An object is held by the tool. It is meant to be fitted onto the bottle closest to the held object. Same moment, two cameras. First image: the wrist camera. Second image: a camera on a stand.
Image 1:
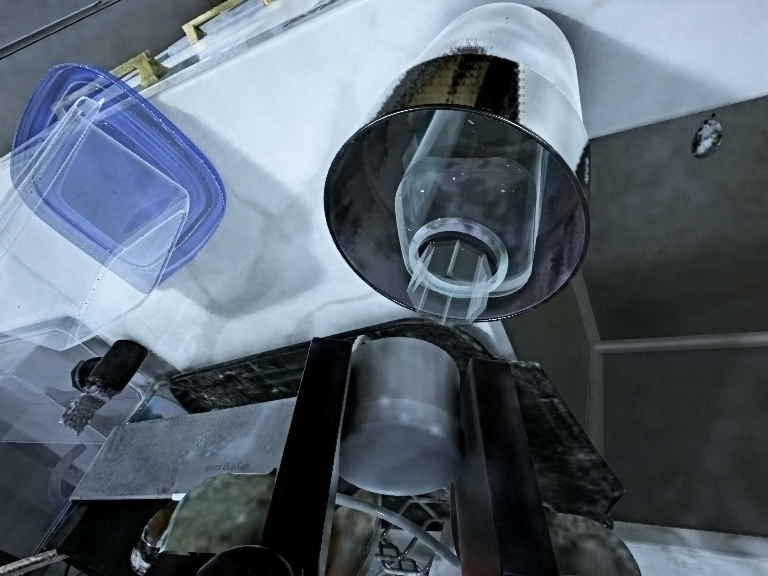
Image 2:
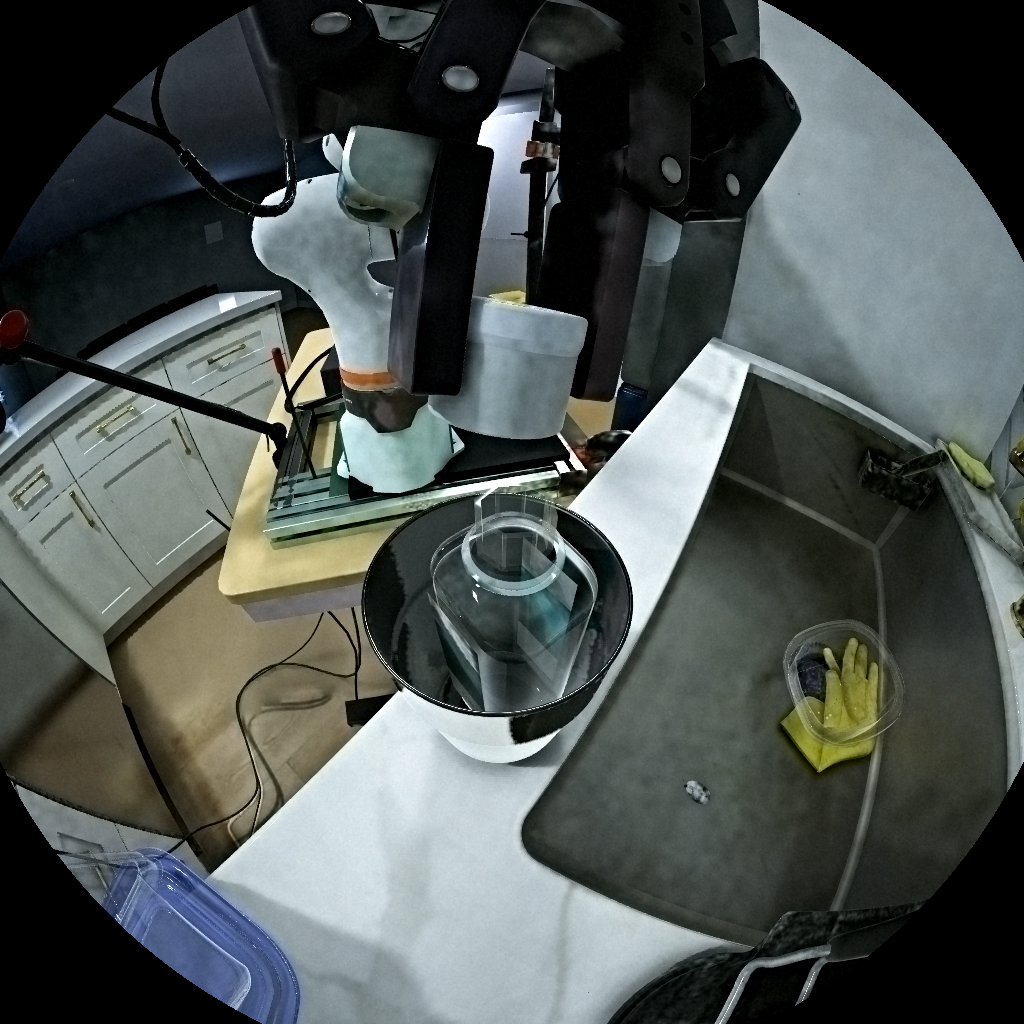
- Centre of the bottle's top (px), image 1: (445, 299)
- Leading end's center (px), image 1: (400, 376)
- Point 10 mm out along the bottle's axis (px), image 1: (435, 333)
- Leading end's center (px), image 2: (495, 413)
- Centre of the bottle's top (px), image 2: (515, 507)
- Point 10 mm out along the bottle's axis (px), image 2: (516, 469)
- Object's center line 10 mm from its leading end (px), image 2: (506, 356)
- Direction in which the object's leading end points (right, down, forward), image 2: [-0.18, 0.84, 0.51]
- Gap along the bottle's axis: 23.1 mm
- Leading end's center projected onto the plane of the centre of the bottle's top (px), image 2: (496, 512)
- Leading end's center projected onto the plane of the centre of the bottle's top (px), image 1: (427, 294)
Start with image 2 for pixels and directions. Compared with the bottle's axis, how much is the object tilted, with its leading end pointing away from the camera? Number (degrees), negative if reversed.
-12
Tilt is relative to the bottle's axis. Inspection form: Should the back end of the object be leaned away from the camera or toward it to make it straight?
The back end should be leaned 12° toward the camera.
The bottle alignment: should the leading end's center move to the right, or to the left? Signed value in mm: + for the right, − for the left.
4.0
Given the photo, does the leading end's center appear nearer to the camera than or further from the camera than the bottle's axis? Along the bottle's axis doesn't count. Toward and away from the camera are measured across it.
Nearer
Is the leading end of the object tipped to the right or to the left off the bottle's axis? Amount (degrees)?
Left, 9 deg
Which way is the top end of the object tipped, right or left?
It's tipped right.
